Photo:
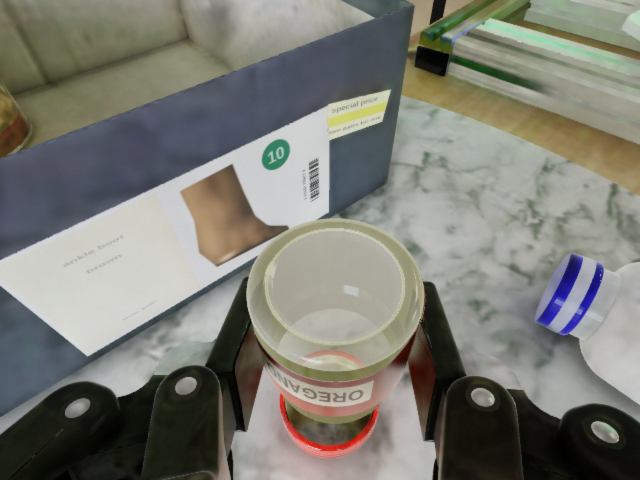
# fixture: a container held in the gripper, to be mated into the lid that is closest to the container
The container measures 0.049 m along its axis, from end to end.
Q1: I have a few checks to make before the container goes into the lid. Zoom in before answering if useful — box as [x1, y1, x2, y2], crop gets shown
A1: [200, 170, 510, 480]
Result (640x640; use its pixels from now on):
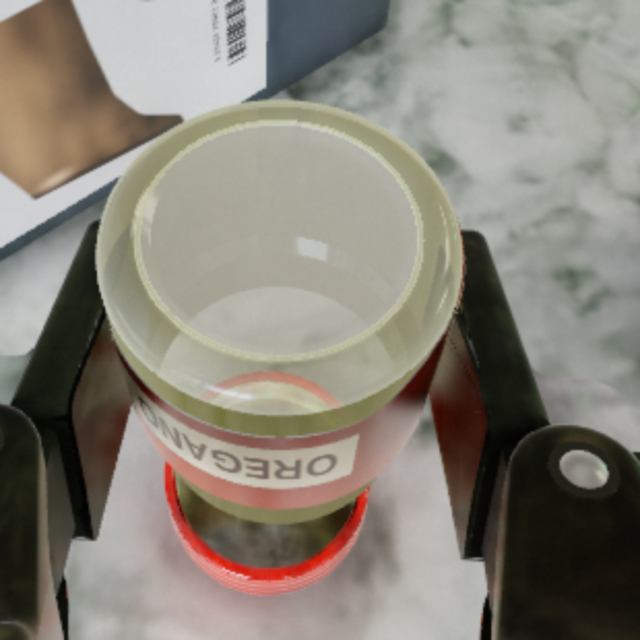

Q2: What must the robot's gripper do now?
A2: Move the container 2.0 mm to the left and 4.7 mm away from the viewer. Then push it straight in.
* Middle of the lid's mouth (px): (266, 466)
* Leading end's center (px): (277, 394)
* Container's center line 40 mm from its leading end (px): (276, 263)
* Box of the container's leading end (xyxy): [155, 286, 401, 524]
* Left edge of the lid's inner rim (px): (171, 465)
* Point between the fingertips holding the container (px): (279, 270)
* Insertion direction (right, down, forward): [0.02, 0.64, 0.77]
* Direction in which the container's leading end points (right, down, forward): [0.03, 0.64, 0.76]
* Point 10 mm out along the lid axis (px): (266, 449)
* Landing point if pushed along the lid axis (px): (276, 489)
